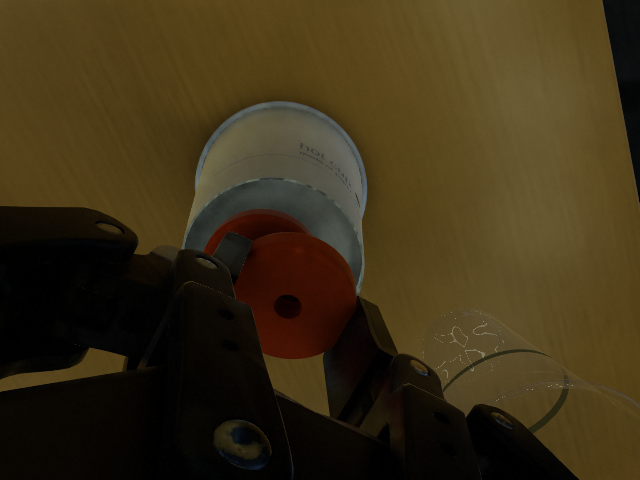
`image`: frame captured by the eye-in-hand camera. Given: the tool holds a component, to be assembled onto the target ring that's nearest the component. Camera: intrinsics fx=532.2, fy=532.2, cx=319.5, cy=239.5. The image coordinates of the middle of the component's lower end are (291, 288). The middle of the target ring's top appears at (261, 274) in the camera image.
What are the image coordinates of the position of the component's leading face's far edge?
(287, 340)
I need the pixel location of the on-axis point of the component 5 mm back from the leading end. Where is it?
(289, 297)
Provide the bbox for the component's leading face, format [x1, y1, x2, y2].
[228, 230, 356, 340]
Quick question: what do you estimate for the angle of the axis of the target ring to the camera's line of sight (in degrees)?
22°
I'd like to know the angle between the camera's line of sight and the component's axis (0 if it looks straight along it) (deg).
32°
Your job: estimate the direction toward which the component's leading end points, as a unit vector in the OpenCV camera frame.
[0.07, -0.44, 0.90]
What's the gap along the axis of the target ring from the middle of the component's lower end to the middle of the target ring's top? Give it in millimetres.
9.0 mm
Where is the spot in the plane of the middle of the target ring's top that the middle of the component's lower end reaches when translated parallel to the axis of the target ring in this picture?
(292, 276)
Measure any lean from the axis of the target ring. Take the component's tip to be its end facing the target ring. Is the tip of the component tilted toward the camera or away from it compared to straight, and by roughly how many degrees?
Toward the camera, 8°
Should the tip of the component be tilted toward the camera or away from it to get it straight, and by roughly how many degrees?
Away from the camera, 8°
